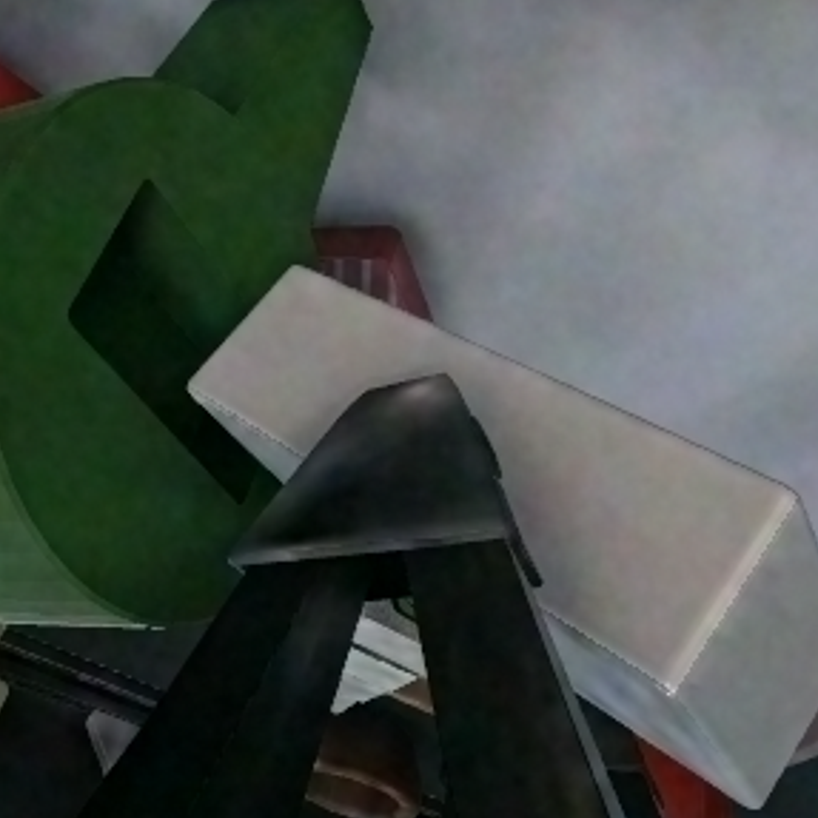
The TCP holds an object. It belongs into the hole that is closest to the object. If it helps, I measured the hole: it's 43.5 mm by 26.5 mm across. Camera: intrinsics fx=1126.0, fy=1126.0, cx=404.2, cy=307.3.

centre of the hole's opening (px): [195, 346]
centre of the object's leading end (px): [304, 396]
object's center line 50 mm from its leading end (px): [574, 552]
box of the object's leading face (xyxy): [178, 256, 406, 520]
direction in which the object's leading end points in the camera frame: [-0.68, -0.30, 0.67]
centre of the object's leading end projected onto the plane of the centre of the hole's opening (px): [235, 402]

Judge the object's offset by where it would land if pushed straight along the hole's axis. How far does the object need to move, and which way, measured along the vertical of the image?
9 mm toward the top

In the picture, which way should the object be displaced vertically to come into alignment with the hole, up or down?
Up

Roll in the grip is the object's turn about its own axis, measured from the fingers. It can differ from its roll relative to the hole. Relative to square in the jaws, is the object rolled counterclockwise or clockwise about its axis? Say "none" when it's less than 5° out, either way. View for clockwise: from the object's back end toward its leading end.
counterclockwise

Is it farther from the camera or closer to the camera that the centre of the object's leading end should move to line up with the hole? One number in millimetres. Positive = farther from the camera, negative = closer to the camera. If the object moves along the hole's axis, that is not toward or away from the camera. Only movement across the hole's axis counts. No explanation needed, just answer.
-8

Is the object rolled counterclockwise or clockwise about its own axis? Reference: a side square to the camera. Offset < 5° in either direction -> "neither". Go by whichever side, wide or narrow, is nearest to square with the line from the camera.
clockwise

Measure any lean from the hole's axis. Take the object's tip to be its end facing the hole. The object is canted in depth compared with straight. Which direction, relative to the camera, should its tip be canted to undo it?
Toward the camera

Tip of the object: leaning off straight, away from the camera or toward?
Away

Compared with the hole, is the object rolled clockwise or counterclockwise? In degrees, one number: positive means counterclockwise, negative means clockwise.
5.3

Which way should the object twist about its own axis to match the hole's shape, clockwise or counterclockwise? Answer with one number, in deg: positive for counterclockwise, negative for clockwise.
-5.3

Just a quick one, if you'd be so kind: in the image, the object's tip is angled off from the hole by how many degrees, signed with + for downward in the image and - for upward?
-23.5°

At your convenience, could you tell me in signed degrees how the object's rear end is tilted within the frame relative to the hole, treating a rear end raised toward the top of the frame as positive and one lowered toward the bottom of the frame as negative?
-23.5°
